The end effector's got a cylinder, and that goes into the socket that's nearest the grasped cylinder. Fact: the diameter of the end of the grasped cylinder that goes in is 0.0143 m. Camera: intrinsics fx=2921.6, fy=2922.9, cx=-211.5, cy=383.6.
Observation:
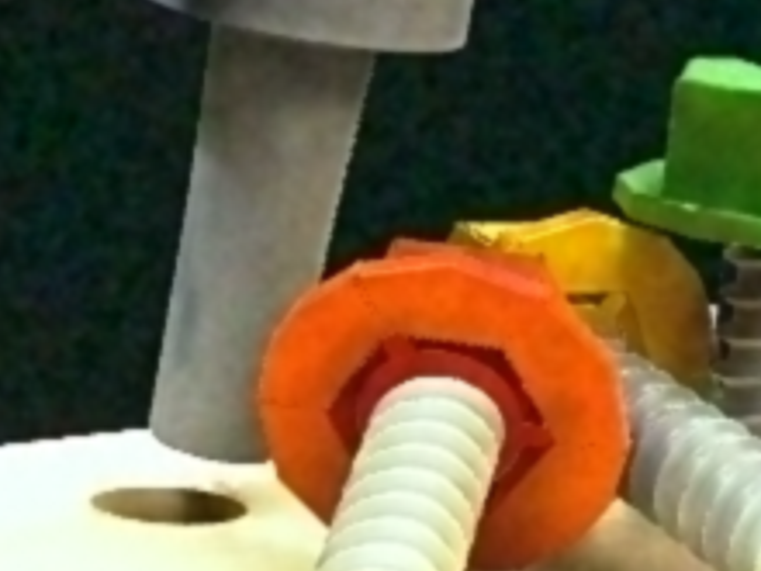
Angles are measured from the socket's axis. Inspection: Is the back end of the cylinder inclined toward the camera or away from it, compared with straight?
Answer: The back end is inclined 5° toward the camera.
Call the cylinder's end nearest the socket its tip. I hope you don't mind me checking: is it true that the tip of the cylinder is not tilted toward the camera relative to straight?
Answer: Yes
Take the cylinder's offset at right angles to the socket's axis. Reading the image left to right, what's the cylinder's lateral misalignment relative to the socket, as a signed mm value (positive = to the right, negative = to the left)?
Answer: +4.3 mm
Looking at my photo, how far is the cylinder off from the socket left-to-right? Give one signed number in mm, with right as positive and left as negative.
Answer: +4.3 mm
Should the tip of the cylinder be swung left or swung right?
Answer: It should be swung right.
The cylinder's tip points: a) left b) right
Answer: a
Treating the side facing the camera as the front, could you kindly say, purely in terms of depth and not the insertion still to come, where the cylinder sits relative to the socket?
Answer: Behind it
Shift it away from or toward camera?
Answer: Toward
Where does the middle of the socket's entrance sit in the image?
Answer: [168, 504]
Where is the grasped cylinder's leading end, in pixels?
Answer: [214, 442]
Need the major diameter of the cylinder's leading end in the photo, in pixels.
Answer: 136
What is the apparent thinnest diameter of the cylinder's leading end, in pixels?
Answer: 39
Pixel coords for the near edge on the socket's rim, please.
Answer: [166, 523]
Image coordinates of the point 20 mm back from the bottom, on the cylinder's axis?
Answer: [251, 258]
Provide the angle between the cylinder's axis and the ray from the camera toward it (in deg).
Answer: 73
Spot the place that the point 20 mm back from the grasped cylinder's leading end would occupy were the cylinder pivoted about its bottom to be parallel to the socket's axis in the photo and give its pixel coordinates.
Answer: [227, 252]
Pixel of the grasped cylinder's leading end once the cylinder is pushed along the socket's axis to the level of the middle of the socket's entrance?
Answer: [211, 499]
